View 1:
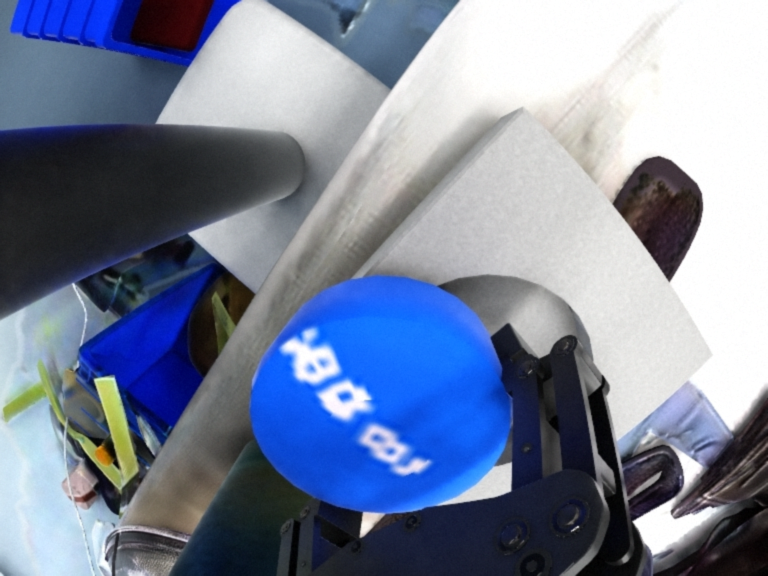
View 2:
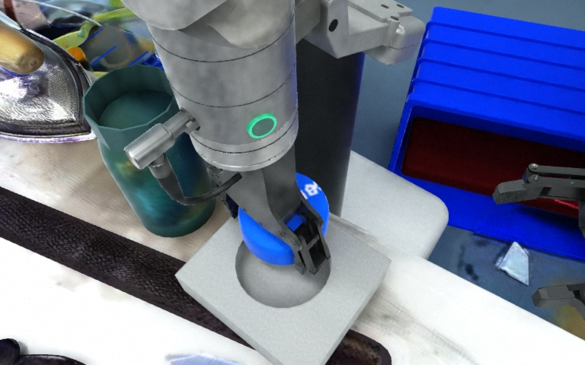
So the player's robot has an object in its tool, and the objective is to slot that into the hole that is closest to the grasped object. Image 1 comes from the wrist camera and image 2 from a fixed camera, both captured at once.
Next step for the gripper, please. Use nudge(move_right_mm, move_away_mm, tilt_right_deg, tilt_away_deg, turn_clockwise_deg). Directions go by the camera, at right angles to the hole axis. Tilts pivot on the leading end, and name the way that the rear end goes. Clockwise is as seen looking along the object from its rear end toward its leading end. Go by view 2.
nudge(-2.9, -32.2, 1, 4, 0)
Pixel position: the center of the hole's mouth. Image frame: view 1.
(482, 386)
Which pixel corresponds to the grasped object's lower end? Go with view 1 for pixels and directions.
(385, 382)
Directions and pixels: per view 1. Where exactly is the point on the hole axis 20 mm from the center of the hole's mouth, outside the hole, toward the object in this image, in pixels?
(488, 424)
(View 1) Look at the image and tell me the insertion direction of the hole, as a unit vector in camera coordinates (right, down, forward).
[0.12, -0.34, 0.93]
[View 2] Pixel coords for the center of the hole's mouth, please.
(283, 260)
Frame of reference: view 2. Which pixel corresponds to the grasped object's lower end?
(283, 223)
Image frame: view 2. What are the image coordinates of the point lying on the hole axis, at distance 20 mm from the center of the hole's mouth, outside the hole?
(282, 250)
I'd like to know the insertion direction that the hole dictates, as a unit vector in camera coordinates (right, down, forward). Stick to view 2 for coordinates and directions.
[0.02, 0.57, 0.82]
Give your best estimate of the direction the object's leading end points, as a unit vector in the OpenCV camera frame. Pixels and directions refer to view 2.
[0.03, 0.51, 0.86]
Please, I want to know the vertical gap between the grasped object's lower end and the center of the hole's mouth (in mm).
3.6 mm
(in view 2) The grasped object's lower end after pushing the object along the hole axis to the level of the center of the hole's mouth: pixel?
(283, 225)
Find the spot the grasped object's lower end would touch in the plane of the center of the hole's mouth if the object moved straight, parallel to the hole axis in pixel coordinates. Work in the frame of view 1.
(386, 376)
